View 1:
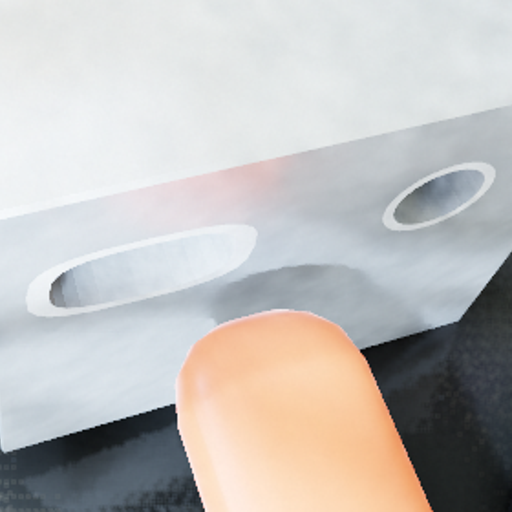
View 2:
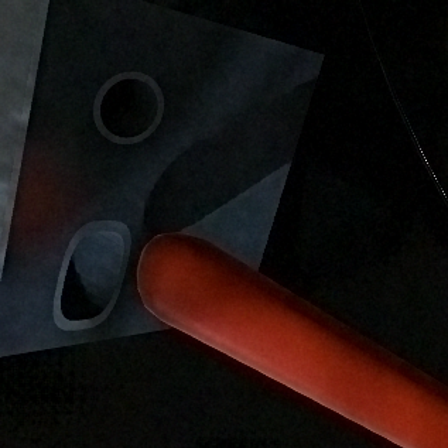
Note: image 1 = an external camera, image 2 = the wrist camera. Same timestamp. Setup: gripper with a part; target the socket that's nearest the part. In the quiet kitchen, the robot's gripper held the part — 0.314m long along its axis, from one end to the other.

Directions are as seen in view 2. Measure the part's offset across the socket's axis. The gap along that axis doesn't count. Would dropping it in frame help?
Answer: Yes
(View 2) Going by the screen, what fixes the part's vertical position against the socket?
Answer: Bring it lower
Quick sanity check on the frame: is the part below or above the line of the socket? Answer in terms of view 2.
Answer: Above
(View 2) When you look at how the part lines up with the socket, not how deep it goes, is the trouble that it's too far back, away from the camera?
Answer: No
